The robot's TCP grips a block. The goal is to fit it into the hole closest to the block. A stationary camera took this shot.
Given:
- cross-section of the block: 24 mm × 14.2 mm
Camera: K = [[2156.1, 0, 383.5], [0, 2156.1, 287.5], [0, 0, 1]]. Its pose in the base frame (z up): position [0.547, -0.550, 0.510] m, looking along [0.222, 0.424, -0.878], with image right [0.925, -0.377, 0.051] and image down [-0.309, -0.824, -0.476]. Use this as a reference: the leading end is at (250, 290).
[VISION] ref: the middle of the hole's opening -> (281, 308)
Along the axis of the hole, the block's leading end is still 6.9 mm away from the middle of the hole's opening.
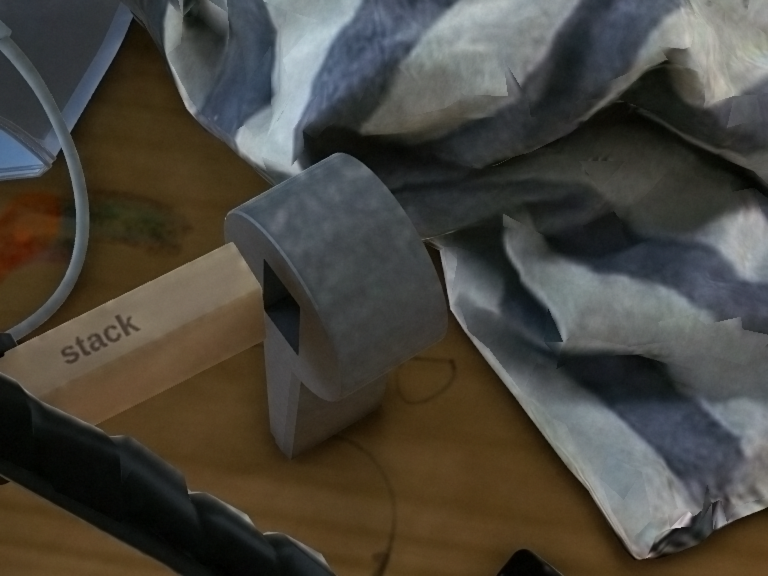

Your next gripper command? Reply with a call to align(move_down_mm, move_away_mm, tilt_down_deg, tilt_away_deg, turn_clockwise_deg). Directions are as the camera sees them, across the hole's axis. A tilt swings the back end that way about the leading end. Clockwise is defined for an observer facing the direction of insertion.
align(6.9, 10.0, 3, -4, 2)

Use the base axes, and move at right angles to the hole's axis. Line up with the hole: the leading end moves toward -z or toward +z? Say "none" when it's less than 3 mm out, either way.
-z

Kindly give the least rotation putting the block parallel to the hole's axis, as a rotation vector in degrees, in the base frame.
[0, 2, 4]

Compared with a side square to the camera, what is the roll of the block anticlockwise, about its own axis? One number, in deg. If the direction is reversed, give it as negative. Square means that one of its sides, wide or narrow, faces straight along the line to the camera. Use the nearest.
27

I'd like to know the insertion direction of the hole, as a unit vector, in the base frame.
[0.98, 0.21, 0.00]

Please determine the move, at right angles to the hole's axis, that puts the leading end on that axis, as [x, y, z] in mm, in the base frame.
[0.5, -2.2, -12.0]
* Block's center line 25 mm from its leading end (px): (151, 339)
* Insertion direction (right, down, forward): [0.82, -0.48, 0.31]
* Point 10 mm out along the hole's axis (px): (244, 328)
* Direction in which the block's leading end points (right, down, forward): [0.87, -0.44, 0.24]
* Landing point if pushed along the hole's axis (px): (276, 275)
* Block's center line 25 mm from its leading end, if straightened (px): (155, 344)
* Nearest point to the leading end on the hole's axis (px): (256, 322)
